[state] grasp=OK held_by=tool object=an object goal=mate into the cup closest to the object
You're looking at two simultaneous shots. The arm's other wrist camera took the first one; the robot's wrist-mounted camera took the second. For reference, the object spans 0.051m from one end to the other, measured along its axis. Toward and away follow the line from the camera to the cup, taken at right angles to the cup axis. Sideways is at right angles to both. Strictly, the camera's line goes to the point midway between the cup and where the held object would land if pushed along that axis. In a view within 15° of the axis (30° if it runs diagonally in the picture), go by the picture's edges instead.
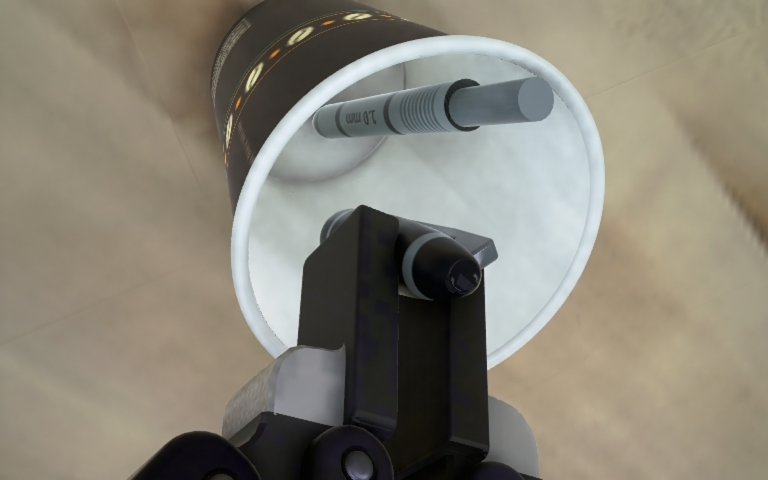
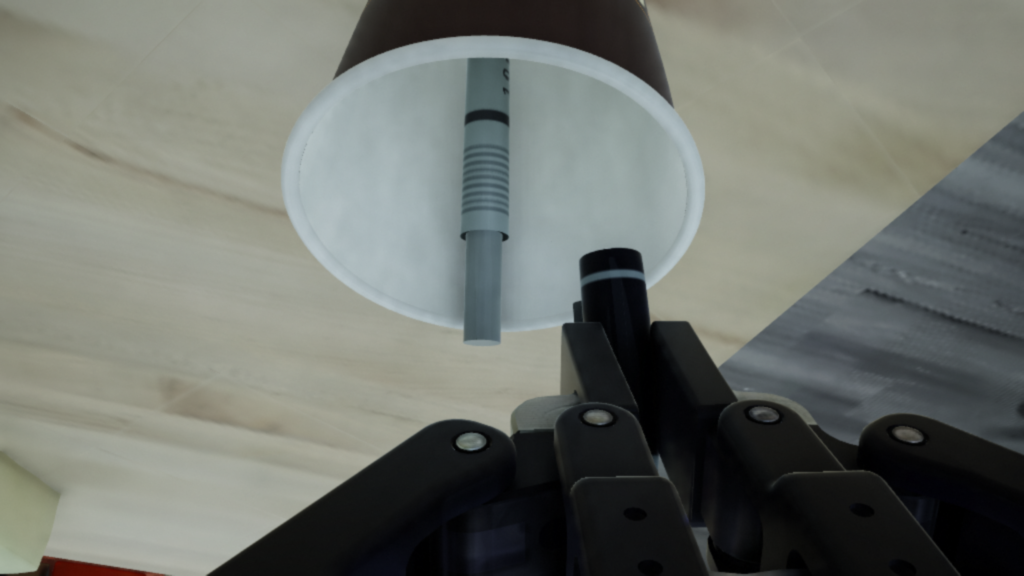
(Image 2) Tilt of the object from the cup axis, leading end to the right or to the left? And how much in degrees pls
left, 5 deg
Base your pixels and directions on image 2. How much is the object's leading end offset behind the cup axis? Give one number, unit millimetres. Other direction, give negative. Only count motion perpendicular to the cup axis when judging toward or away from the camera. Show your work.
Image 2: leading end at (610, 257), cup at (493, 216)
Image 1: leading end at (349, 239), cup at (431, 235)
Let g be the gap along the axis, d the offset away from image 2's camera, and s the offset to the right in image 2
s ≈ 24.0 mm
In image 2 it looks 6.8 mm out along the axis: 0.75 g + 0.66 d - 0.06 s = 6.8
In image 1 it looks -9.7 mm out along the axis: 0.58 g - 0.42 d - 0.7 s = -9.7
Solving: g = 11.7 mm, d = -0.8 mm
So: -0.8
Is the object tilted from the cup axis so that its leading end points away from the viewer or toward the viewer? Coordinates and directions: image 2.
toward
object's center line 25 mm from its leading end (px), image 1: (397, 255)
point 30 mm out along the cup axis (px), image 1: (488, 305)
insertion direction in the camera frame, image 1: [-0.32, -0.45, 0.83]
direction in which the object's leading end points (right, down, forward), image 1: [-0.37, -0.10, 0.92]
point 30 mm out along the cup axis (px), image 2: (486, 335)
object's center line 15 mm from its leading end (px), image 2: (617, 329)
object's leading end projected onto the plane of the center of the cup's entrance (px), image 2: (608, 214)
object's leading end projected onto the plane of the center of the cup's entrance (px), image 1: (333, 214)
